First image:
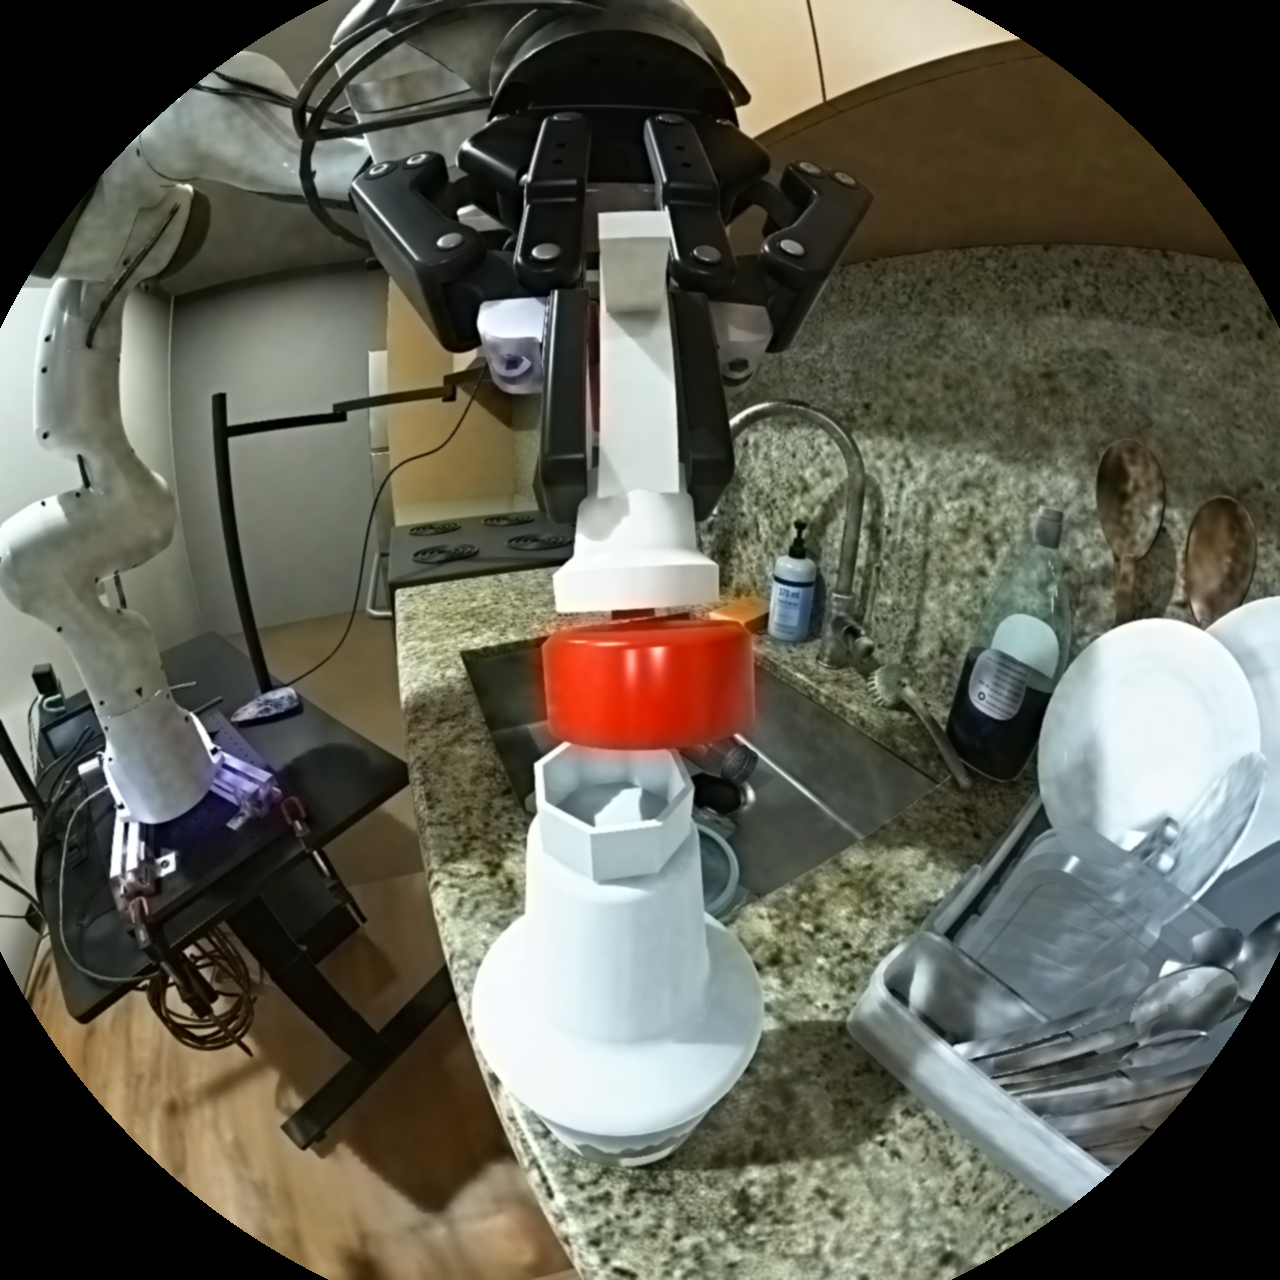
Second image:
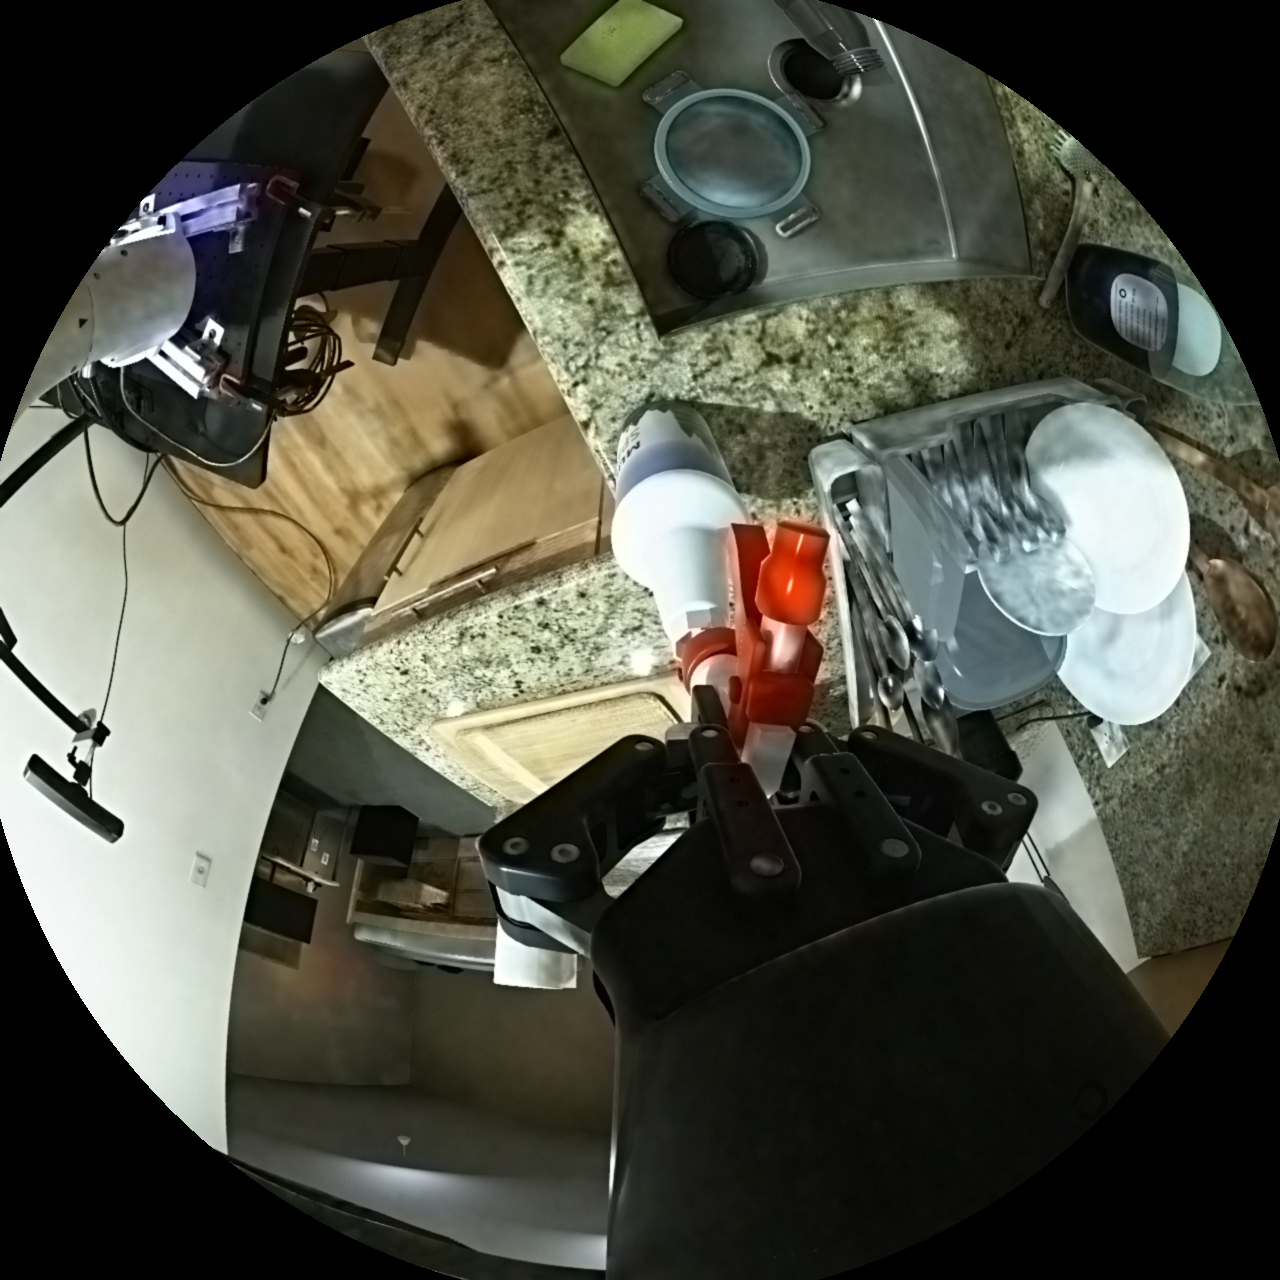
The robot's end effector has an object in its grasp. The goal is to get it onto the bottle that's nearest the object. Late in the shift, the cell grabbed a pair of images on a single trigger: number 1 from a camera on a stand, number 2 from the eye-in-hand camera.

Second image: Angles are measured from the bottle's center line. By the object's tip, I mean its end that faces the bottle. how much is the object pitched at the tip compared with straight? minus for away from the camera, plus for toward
-20°
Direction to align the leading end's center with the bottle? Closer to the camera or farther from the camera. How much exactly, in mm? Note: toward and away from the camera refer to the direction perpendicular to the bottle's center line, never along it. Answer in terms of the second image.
0.5 mm farther
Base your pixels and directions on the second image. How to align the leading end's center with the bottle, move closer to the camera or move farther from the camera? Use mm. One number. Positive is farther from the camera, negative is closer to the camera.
+0.5
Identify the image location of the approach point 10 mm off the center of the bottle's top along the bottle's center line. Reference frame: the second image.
(703, 664)
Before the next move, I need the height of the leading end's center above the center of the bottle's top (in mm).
9.9
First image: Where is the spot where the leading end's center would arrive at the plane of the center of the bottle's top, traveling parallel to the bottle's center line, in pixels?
(649, 766)
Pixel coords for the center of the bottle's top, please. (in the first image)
(612, 776)
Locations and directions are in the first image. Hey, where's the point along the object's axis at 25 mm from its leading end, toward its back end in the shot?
(643, 562)
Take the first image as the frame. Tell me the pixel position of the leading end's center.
(651, 719)
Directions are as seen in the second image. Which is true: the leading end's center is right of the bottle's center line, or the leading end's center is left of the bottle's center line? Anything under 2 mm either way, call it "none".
Right
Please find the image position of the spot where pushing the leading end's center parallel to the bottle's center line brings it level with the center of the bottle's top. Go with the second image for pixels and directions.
(715, 644)
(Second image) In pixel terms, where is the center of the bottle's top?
(700, 647)
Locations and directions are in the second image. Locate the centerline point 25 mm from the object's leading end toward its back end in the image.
(726, 692)
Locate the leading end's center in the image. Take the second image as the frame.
(718, 660)
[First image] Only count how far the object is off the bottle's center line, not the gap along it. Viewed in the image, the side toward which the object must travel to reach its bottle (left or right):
Left
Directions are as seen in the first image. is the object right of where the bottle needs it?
yes
